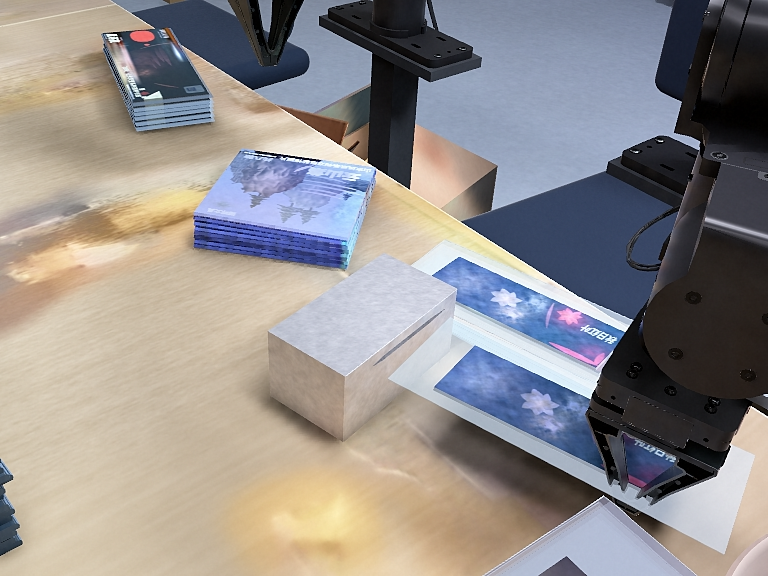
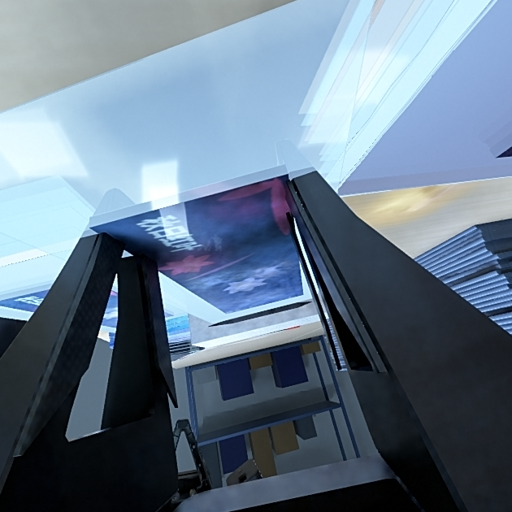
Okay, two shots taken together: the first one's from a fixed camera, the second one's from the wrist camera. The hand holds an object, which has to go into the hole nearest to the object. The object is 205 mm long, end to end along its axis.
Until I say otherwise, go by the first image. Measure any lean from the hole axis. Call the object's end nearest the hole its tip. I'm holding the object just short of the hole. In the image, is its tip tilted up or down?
Down
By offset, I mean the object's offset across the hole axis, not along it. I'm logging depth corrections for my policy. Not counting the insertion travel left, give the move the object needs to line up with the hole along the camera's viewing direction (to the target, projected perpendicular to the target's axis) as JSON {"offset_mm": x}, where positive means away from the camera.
{"offset_mm": 2.0}
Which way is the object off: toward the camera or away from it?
Toward the camera, 2.0 mm.
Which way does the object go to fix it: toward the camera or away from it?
Away from the camera, 2.0 mm.
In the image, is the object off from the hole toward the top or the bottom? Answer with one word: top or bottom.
bottom
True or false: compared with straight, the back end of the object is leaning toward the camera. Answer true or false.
false
